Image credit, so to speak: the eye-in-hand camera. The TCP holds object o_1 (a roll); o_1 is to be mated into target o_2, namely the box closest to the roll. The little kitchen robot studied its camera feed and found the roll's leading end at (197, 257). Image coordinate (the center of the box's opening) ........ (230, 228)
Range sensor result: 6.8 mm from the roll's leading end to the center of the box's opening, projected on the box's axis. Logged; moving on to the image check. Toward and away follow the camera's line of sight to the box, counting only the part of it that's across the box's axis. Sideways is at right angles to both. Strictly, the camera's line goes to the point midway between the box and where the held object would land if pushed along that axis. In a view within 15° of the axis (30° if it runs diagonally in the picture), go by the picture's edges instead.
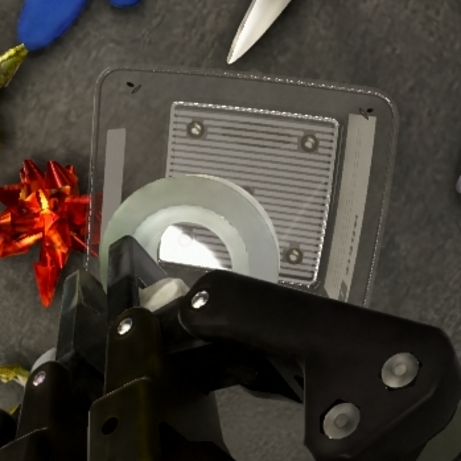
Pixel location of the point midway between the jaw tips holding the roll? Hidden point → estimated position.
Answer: (118, 278)
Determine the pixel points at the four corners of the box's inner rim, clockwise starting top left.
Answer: (100, 68), (395, 98), (343, 382), (83, 335)
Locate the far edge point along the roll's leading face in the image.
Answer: (159, 326)
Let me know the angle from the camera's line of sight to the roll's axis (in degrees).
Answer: 13°
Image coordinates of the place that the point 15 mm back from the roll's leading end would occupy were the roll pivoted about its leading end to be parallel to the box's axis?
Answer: (189, 271)
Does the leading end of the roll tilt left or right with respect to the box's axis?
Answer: Right
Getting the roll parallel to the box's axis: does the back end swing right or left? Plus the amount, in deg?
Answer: Right, 3°
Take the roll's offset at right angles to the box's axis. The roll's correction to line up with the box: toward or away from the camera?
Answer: Toward
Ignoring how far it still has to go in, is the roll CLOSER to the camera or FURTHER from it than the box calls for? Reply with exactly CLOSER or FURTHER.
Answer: FURTHER
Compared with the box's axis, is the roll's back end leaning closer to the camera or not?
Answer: Yes
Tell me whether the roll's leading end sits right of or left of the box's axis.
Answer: Left
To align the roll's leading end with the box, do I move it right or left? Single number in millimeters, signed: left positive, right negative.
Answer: -5
